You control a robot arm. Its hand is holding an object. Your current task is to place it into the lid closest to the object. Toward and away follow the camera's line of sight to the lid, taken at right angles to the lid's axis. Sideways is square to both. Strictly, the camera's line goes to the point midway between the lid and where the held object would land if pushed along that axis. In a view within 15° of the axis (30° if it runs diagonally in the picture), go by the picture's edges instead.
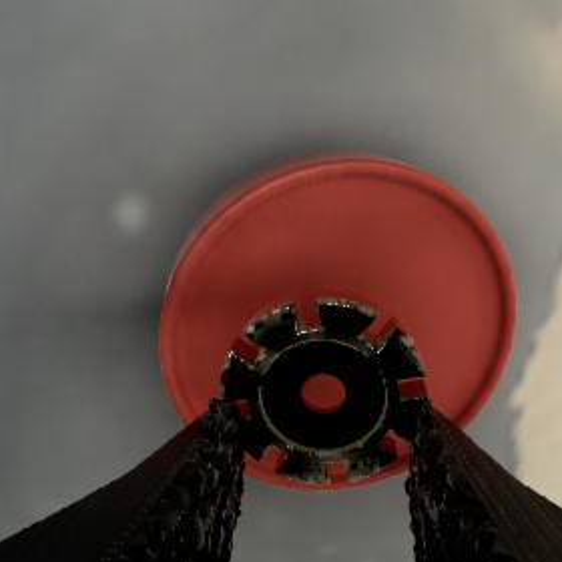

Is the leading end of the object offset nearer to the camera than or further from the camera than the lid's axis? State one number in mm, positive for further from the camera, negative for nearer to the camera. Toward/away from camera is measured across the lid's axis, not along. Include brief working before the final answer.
Leading end at (324, 382), lid at (351, 351)
Gap along the axis ≈ 26.1 mm
Pushed straight in, it lands at (303, 324)
Its miss has a component of 44.3 px nearer to the camera
Scale that way ≈ 3.69 px/mm
Offset = 44.3 / 3.69 = 12.0 mm
Answer: -12.0
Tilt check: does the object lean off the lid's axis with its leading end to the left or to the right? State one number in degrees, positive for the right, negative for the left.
10
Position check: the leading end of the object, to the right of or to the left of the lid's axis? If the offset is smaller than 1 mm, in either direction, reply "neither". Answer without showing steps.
Left
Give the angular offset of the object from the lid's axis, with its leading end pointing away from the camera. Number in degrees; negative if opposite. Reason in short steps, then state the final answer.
Leading end at (324, 382)
10 mm back along its center line: (322, 407)
If it were straight, that would be at (335, 412)
The difference has a component of 8.6 px nearer to the camera
At about 4.69 px/mm, that's 8.6 / 4.69 = 1.8 mm
Its back end leans asin(1.8 / 10) = 10° that way, so its leading end points further from the camera
Answer: 10
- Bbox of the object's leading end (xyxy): [228, 288, 422, 464]
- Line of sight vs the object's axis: 26 degrees
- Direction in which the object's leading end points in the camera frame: [0.01, -0.26, 0.97]
